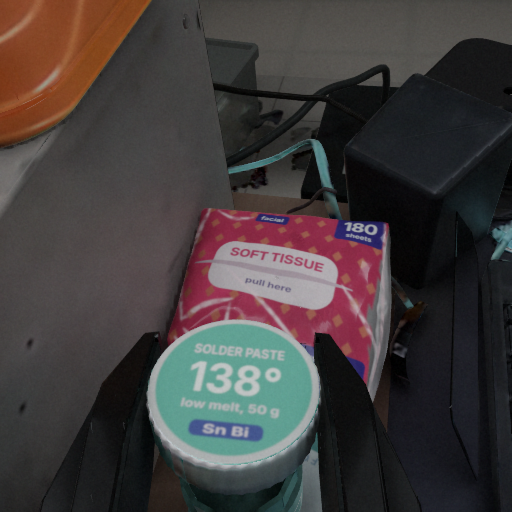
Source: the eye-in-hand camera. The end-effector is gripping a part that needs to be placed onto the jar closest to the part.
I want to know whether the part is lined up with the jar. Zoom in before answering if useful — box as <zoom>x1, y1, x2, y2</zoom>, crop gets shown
<zoom>130, 252, 390, 512</zoom>
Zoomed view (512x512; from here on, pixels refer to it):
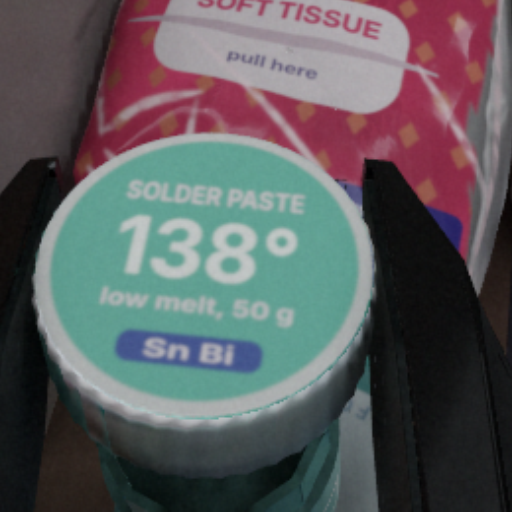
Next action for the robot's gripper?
Swing the part's back end 7.2° to the left and 5.9° toward the viewer, pivoting on its lower end. Shift the part 3 mm to the left and 1 mm away from the viewer. Then guide it straight on.
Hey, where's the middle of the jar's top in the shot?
(210, 402)
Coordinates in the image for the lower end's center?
(208, 319)
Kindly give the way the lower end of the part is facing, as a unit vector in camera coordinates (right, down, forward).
[0.01, 0.75, 0.66]
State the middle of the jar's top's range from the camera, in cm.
15.6 cm
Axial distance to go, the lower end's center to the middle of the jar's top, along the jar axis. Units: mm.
27 mm
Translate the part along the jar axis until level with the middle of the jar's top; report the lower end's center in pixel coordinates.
(232, 405)
